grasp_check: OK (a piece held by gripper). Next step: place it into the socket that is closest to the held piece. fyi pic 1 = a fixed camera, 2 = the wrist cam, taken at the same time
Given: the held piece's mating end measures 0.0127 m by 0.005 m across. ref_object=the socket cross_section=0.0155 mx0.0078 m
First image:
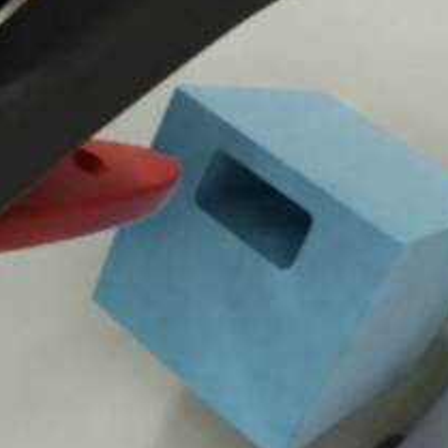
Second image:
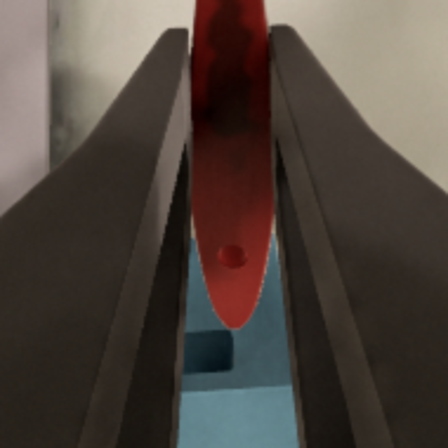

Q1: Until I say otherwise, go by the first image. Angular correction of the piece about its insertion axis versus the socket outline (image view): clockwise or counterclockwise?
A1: counterclockwise
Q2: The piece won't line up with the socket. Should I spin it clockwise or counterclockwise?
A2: Spin it 7° counterclockwise.
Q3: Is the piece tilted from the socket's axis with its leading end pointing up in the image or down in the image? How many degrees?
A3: Down, 2 degrees
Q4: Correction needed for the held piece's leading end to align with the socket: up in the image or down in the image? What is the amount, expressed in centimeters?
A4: Down, 0.5 cm
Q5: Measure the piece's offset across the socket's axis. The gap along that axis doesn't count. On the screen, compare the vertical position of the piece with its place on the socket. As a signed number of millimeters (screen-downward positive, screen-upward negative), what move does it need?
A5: +5 mm
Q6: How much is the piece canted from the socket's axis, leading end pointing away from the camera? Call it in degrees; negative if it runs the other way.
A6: 1
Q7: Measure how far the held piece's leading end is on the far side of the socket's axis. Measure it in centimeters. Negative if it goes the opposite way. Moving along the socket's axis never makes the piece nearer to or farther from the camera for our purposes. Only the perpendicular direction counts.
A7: 0.6
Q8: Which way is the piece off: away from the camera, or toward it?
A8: away
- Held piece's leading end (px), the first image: (170, 178)
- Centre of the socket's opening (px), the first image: (250, 209)
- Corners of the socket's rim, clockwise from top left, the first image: (216, 145), (317, 217), (287, 275), (191, 201)
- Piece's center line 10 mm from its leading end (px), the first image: (109, 181)
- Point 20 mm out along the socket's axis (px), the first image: (132, 231)
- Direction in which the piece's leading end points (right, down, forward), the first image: [0.41, -0.06, 0.91]
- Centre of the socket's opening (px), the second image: (184, 352)
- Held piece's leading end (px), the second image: (234, 318)
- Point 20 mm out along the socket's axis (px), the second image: (178, 246)
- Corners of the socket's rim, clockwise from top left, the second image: (135, 335), (232, 329), (235, 371), (133, 377)
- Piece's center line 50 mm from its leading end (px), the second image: (230, 33)
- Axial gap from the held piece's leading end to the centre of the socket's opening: 0.6 cm
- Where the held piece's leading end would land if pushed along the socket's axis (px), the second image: (235, 347)
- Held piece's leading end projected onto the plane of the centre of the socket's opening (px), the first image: (201, 175)
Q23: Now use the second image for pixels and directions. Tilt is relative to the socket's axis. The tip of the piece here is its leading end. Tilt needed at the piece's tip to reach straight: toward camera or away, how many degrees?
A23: Toward, 3°
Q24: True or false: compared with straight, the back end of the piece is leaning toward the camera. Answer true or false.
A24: true
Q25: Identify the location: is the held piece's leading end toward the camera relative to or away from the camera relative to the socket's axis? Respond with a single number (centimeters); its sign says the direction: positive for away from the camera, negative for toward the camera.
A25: 0.0
